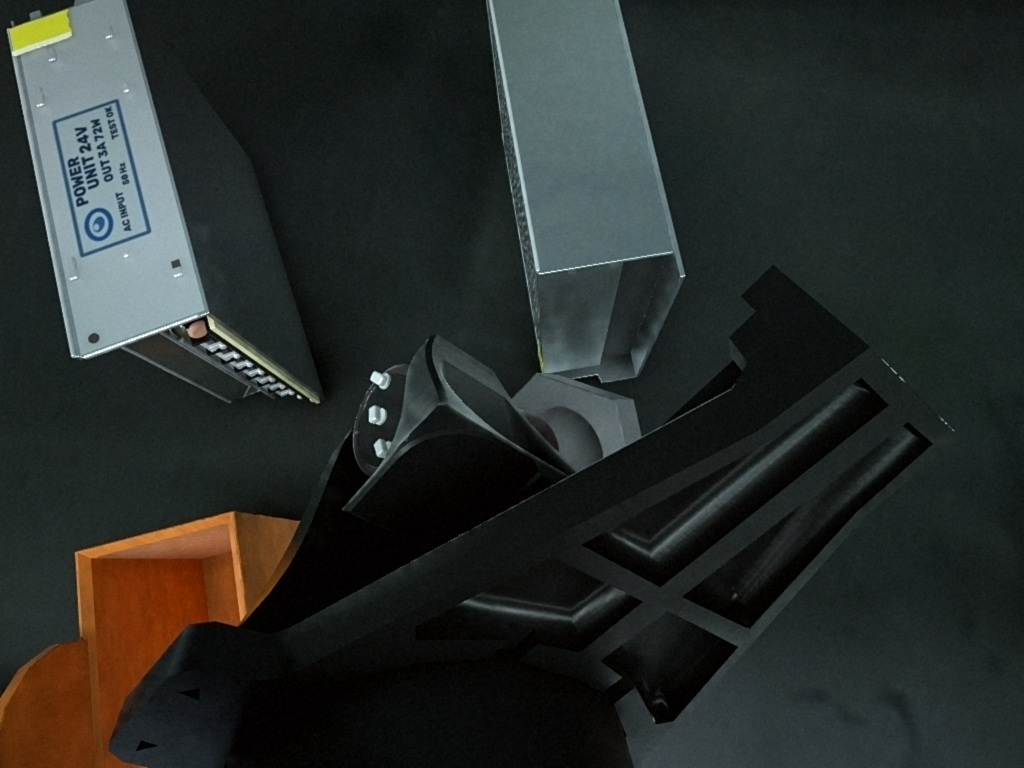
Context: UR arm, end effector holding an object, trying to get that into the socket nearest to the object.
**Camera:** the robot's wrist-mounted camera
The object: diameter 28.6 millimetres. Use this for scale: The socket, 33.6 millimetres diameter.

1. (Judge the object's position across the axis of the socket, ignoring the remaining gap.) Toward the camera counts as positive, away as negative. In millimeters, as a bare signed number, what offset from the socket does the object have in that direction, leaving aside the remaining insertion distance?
-3

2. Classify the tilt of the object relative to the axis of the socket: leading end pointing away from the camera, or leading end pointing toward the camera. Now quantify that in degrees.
toward, 12°

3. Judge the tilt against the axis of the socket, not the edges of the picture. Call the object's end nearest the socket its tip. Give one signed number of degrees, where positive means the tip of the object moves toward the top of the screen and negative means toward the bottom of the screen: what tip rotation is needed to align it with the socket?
18

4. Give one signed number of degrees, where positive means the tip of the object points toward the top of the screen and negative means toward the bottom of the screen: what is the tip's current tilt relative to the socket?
-18

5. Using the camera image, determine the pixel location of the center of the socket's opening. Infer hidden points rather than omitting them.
(552, 459)

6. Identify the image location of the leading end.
(523, 463)

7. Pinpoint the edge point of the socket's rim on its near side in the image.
(602, 451)

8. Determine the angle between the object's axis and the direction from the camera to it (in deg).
44°

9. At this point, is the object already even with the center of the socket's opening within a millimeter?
no

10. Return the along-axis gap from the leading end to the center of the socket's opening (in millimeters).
13 mm

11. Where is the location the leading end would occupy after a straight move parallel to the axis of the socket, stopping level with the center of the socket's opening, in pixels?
(543, 459)

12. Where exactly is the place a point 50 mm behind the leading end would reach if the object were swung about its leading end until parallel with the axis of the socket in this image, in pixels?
(418, 480)
